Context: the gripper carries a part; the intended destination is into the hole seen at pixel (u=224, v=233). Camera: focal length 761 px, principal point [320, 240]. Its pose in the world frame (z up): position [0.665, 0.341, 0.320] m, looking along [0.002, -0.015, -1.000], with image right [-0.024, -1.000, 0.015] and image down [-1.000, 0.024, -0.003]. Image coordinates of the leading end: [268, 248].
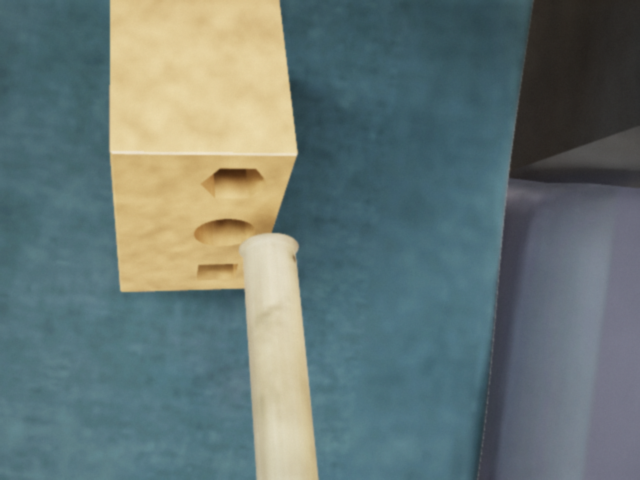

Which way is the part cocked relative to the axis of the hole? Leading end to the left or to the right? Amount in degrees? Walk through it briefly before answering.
Leading end at [268, 248]
50 mm back along its center line: [282, 419]
If it were straight, that would be at [285, 424]
The difference has a component of 3.5 px to the left
At about 3.94 px/mm, that's 3.5 / 3.94 = 0.9 mm
Its rear end leans asin(0.9 / 50) = 1° that way, so its leading end points to the right
=> right, 1°
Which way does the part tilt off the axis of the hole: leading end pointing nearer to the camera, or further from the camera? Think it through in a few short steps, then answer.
If it were straight, the part would be seen about 65° from end-on
It's seen about 59° from end-on
Its rear end leans 65 - 59 = 6° nearer to the camera, so its leading end points further from the camera
=> further
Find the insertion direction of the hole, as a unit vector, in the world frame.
[0.90, 0.09, -0.42]
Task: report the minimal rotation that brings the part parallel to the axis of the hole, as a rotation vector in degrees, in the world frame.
[1, -6, 0]
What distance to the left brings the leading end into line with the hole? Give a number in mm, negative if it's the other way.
12.2
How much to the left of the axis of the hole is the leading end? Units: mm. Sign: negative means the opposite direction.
-12.2
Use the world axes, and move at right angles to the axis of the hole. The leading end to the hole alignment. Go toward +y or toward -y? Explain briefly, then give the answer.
Move to the right ≈ -12.2 mm, along [0.06, -1.00, -0.08]
Move further from the camera ≈ 2.1 mm, along [-0.43, 0.05, -0.90]
y: -12.2 × -1.0 + 2.1 × 0.05 = 12.3 mm
=> +y
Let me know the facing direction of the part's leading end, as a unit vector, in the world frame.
[0.85, 0.07, -0.52]
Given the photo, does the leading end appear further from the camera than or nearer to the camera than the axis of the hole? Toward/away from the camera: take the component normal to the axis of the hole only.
nearer
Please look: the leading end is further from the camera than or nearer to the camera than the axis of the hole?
nearer
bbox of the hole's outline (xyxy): [193, 219, 255, 246]
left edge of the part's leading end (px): [238, 250]
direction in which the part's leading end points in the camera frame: [-0.10, -0.85, 0.52]
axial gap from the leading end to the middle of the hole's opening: 7.1 mm
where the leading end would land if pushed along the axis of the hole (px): [266, 226]
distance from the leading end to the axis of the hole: 12.3 mm
